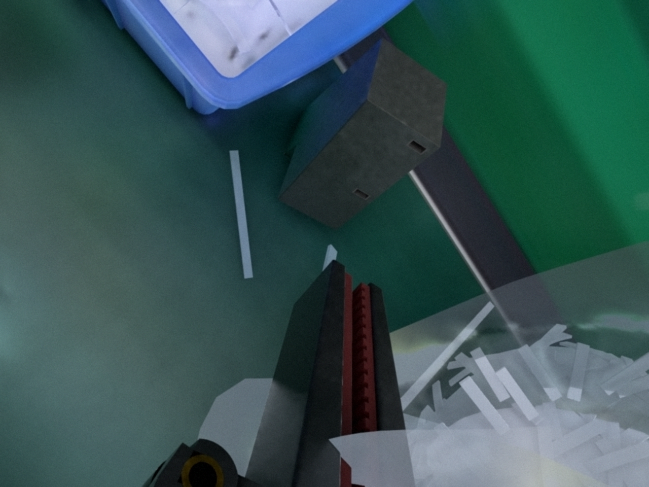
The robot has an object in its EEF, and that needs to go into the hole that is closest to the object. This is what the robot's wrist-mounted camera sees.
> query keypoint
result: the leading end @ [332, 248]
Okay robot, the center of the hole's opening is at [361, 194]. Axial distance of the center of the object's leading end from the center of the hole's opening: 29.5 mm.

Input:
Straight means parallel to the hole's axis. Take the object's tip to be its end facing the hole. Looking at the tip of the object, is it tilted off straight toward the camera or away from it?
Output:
Away

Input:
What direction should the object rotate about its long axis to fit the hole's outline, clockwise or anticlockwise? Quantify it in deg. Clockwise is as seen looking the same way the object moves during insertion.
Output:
Unclear from this view: somewhere between 4° anticlockwise and 40° anticlockwise. I'd look again from closer, or from another side.

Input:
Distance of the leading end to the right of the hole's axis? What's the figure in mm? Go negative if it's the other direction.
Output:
-6

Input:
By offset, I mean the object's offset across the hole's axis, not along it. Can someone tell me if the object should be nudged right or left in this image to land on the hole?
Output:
It should be nudged right.
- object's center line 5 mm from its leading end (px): [330, 257]
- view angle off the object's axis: 41°
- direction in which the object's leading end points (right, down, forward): [0.15, -0.64, 0.76]
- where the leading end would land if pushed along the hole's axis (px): [346, 191]
